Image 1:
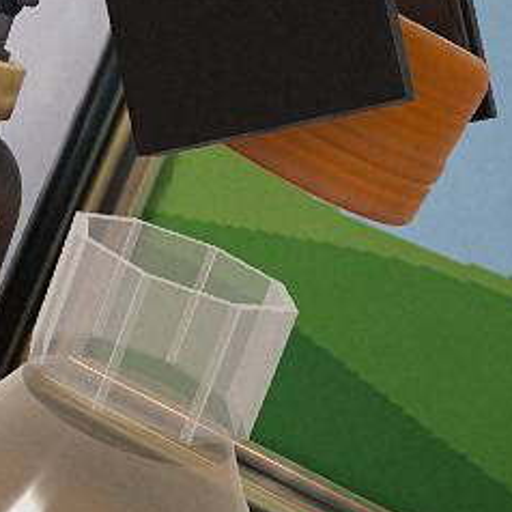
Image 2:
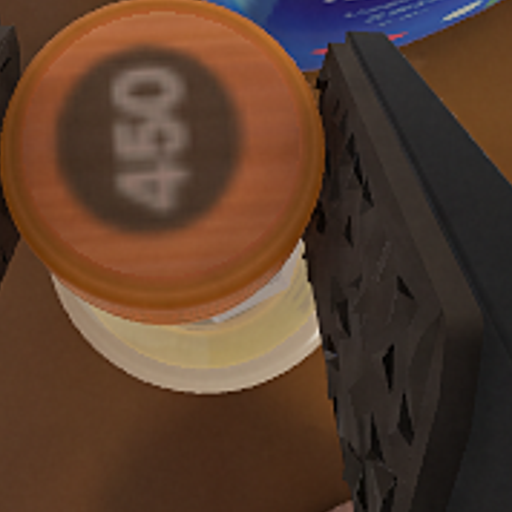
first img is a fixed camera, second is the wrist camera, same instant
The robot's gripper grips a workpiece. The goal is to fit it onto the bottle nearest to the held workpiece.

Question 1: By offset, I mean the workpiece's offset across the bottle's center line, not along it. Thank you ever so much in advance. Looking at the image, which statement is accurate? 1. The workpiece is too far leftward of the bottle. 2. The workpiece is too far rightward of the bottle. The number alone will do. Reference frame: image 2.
1
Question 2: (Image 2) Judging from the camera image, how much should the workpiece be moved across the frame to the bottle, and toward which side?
5.5 mm toward the right
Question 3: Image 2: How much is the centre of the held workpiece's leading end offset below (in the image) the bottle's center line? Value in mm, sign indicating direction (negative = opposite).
-3.9
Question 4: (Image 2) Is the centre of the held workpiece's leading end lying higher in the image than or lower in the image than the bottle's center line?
higher
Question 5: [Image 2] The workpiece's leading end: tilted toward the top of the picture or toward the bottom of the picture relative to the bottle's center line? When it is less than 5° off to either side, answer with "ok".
down
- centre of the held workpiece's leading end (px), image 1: [277, 149]
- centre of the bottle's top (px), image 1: [183, 259]
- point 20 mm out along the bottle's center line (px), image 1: [248, 87]
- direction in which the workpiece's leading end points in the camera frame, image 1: [-0.46, 0.86, 0.21]
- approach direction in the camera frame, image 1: [-0.33, 0.93, 0.14]
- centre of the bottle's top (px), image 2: [211, 220]
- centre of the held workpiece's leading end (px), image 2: [167, 183]
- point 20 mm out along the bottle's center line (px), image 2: [216, 215]
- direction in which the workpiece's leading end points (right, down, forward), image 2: [0.00, 0.31, 0.95]
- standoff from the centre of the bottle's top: 14.4 mm
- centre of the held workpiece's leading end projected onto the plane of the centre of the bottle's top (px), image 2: [170, 191]
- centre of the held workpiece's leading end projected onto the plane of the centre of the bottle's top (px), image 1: [231, 270]
